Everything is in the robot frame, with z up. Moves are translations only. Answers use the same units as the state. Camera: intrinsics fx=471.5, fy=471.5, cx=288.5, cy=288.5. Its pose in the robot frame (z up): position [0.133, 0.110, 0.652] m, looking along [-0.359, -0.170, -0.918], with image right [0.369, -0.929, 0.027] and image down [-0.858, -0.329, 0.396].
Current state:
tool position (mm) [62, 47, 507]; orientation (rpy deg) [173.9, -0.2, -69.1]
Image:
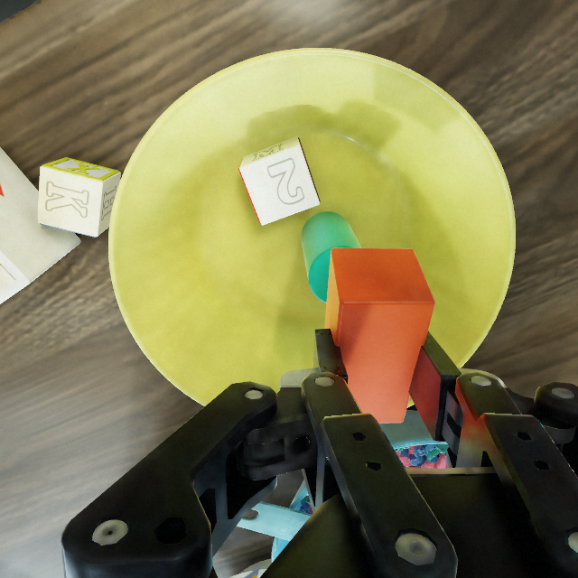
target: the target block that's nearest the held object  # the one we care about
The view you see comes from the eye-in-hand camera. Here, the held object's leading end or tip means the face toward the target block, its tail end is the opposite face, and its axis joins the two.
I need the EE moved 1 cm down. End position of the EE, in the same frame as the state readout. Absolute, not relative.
[62, 47, 497]
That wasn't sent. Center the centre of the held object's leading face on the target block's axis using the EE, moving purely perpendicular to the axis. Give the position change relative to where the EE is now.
[0, 5, 0]
